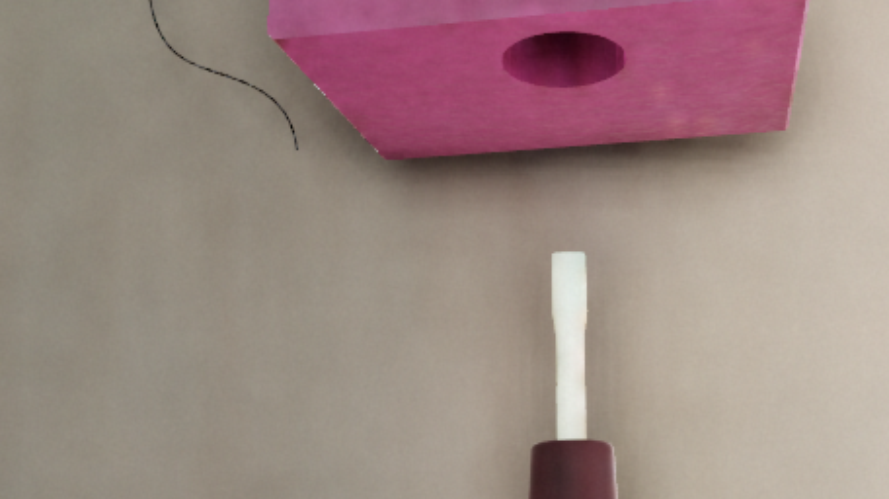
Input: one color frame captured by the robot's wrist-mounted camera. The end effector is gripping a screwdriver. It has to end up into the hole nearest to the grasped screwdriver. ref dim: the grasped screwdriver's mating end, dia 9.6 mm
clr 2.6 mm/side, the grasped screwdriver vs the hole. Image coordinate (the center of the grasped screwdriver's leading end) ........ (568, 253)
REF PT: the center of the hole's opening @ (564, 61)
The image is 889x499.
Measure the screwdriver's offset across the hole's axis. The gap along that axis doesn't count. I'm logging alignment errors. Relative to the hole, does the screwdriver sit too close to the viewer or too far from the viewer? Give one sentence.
It sits too far from the viewer.
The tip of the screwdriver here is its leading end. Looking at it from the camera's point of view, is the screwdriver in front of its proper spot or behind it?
behind
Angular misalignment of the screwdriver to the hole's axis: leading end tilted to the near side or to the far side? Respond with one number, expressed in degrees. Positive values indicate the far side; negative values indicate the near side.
2
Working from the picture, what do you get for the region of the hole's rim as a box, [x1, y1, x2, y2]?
[500, 31, 627, 87]
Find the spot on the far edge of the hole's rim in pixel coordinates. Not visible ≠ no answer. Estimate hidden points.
(564, 87)
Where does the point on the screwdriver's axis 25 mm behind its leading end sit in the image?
(572, 470)
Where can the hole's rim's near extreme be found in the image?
(563, 31)
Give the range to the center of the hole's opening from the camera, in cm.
12.5 cm
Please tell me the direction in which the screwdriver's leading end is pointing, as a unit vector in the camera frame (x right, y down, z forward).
[-0.02, -0.97, 0.23]
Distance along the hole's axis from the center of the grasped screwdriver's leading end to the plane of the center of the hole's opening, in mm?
22.8 mm
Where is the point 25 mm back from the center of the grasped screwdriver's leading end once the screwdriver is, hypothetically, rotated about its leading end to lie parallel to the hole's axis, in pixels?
(573, 470)
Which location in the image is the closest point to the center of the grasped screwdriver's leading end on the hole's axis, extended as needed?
(568, 247)
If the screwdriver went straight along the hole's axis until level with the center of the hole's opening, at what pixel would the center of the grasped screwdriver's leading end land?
(564, 69)
